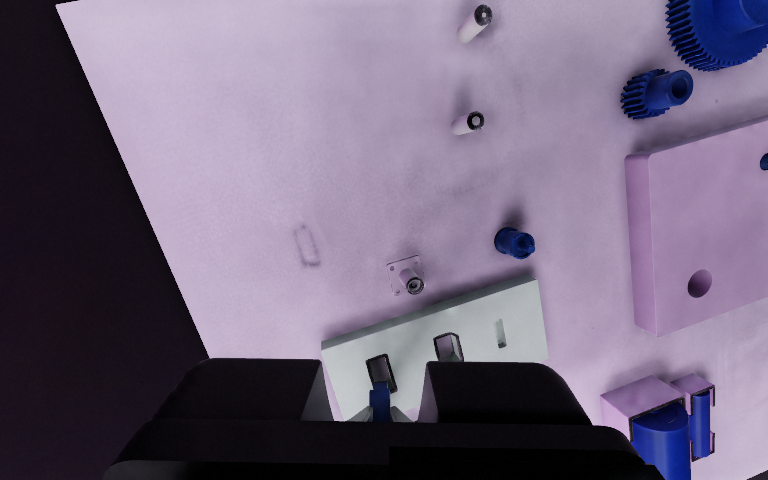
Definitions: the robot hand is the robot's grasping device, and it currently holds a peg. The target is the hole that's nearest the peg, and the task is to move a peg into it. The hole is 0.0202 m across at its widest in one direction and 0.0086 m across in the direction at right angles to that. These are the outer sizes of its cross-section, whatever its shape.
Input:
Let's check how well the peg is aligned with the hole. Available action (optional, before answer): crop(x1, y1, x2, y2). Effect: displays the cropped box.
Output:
crop(310, 340, 430, 460)
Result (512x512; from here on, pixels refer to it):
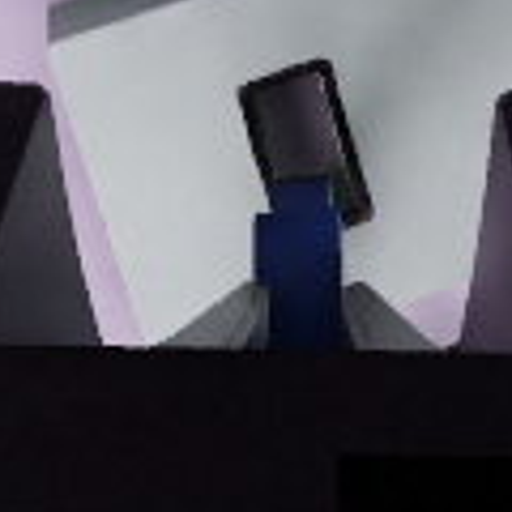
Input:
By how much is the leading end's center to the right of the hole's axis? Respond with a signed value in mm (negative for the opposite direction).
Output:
-2.7
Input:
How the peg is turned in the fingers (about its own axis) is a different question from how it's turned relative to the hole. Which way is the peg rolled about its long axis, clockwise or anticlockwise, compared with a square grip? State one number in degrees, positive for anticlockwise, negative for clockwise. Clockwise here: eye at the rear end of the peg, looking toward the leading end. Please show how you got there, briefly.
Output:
Across its leading end, its midline runs from (281, 252) to (336, 247)
Square in the fingers, that would run from (281, 249) to (337, 250)
So it's rolled about 7° anticlockwise
Answer: 7
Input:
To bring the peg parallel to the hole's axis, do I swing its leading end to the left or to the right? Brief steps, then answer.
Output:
Leading end at (309, 250)
10 mm back along its center line: (307, 305)
If it were straight, that would be at (325, 311)
The difference has a component of 16.5 px to the left
At about 9.28 px/mm, that's 16.5 / 9.28 = 1.8 mm
Its rear end leans asin(1.8 / 10) = 10° that way, so its leading end points to the right
Answer: left
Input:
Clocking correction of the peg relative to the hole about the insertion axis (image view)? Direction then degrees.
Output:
CCW 9 deg
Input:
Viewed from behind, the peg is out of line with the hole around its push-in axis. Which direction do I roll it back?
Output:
Counterclockwise
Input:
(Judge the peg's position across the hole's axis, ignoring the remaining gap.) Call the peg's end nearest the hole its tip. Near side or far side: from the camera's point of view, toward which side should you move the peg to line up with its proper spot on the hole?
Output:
Near side
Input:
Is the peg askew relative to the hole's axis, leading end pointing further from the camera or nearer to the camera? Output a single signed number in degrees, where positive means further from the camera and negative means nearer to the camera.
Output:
8
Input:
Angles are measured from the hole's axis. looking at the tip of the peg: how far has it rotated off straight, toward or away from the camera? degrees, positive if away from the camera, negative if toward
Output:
+8°
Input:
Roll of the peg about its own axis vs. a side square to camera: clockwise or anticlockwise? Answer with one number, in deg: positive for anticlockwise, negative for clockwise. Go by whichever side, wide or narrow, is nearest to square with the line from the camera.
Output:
8
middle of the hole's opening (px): (305, 154)
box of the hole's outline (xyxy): [249, 69, 360, 237]
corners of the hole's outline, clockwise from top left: (249, 93), (319, 69), (360, 212), (292, 237)
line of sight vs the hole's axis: 36°
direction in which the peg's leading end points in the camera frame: [0.02, -0.12, 0.99]
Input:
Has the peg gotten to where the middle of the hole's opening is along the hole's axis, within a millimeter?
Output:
no
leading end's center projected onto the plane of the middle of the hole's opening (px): (301, 221)
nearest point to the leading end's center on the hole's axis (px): (313, 181)
